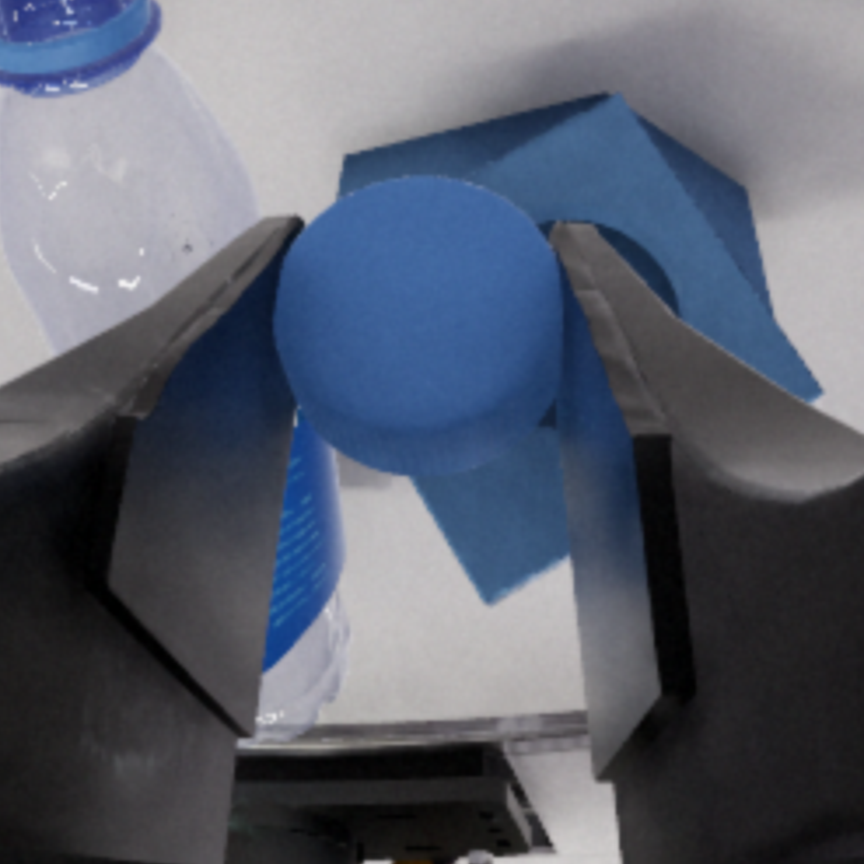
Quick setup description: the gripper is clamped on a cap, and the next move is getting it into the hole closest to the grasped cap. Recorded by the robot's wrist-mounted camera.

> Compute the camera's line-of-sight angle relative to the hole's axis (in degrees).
15 degrees

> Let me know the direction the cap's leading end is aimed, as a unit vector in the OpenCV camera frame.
[0.00, 0.57, 0.82]

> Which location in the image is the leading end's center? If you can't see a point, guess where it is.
[425, 346]

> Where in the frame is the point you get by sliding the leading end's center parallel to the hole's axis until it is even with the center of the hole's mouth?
[451, 414]

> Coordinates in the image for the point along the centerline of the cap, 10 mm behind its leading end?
[417, 304]

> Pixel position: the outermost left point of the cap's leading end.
[288, 344]

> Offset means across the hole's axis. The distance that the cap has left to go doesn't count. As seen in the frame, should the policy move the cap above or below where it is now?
Above

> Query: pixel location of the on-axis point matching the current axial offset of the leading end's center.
[580, 216]

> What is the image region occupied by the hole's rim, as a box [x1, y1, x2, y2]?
[452, 203, 686, 429]

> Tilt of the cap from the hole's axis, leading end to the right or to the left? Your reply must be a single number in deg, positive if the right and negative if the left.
1

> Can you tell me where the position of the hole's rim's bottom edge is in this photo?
[570, 430]

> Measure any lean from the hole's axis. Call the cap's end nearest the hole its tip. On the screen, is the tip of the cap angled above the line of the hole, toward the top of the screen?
No

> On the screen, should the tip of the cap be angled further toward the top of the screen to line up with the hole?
Yes

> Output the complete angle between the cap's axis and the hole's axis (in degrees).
13 degrees
